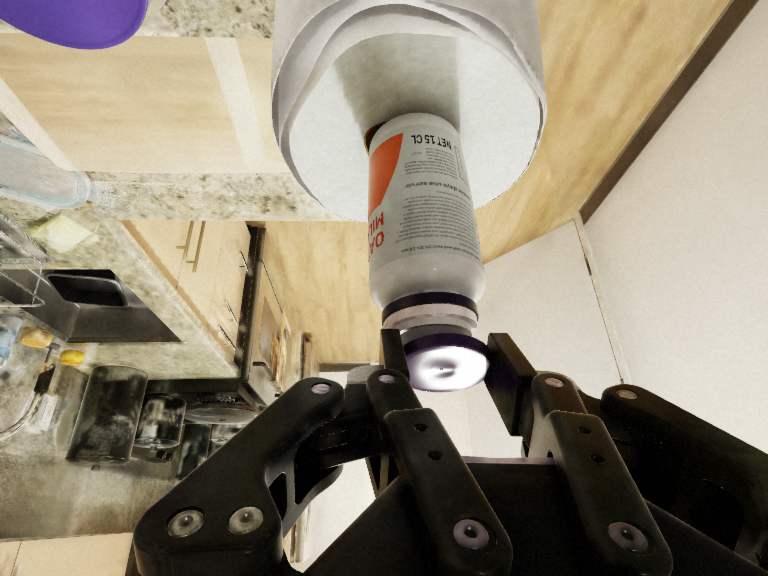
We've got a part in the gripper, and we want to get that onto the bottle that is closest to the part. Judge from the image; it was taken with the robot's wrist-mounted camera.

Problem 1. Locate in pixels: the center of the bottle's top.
[431, 339]
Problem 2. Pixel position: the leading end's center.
[442, 359]
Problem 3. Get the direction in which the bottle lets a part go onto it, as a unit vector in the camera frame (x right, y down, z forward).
[-0.03, -0.88, 0.47]
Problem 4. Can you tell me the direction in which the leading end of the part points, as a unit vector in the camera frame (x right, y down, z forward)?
[0.00, -0.77, 0.64]
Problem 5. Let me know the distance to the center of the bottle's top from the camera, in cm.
17.5 cm
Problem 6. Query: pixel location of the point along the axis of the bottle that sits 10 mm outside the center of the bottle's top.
[433, 363]
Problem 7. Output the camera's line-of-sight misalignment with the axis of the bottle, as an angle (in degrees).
69.2 degrees
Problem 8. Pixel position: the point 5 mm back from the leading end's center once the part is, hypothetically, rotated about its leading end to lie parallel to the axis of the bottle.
[443, 372]
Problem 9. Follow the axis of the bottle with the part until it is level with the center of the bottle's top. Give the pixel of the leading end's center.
[440, 340]
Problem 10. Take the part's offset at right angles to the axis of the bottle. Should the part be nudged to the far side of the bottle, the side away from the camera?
No
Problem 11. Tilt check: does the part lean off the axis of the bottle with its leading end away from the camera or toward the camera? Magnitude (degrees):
Away, 12.1 degrees
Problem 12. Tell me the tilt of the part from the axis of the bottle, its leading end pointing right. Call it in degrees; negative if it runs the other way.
0.3
